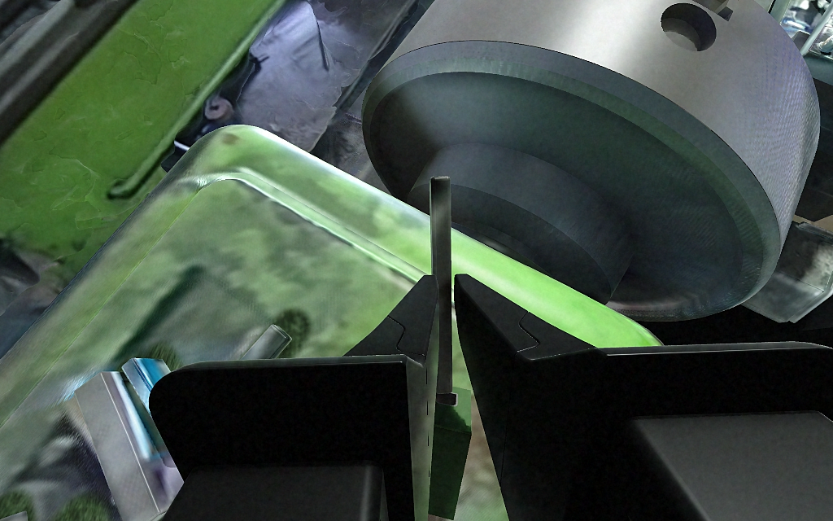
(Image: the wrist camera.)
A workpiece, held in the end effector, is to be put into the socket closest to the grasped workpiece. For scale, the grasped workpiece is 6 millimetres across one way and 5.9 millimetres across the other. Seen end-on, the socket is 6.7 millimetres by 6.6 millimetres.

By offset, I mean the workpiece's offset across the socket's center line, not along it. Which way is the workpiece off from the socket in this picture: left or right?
left
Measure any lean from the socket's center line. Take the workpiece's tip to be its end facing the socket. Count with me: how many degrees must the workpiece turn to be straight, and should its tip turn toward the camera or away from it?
2 degrees, toward the camera.
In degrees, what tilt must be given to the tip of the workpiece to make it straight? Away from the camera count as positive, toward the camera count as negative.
-2°
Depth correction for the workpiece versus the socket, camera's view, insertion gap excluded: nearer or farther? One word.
nearer
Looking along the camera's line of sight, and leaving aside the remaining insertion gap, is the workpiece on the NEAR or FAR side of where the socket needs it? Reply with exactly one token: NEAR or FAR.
FAR
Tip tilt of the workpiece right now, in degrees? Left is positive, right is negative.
-10°
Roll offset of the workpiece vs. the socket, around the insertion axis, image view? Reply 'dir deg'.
ccw 12
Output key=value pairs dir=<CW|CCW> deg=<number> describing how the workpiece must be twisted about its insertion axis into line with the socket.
dir=CW deg=12
